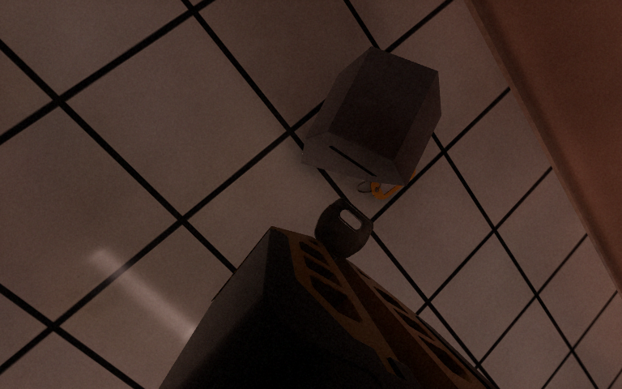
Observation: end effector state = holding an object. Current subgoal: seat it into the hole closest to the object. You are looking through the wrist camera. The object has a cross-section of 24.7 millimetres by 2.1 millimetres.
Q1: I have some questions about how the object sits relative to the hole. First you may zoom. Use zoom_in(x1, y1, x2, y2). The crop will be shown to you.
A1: zoom_in(300, 110, 470, 280)
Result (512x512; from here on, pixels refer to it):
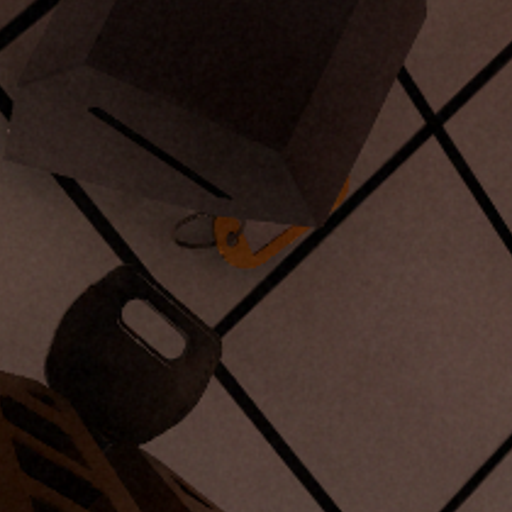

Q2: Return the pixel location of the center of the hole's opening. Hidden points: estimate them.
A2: [162, 155]

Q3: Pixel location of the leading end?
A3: [177, 300]

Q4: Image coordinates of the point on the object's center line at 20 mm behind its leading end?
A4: [94, 401]

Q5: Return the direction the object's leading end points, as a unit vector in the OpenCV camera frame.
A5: [0.64, -0.76, 0.06]

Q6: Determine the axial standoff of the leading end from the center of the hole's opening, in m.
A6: 0.017 m

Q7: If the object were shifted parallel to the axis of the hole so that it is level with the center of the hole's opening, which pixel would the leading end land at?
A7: [228, 199]

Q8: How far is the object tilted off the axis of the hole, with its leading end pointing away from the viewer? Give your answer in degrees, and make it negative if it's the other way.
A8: 3

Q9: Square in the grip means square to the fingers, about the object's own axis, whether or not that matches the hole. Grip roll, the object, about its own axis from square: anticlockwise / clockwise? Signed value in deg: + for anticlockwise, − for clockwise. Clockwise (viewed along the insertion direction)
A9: 9

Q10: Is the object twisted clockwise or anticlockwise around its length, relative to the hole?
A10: Anticlockwise

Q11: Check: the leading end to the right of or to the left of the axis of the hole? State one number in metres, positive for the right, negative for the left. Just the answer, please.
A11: 0.012

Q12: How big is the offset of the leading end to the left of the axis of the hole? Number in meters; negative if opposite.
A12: -0.012

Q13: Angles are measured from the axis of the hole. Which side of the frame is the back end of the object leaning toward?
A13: Left

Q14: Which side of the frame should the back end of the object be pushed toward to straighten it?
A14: Right

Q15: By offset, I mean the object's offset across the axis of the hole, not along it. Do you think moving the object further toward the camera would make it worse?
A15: No
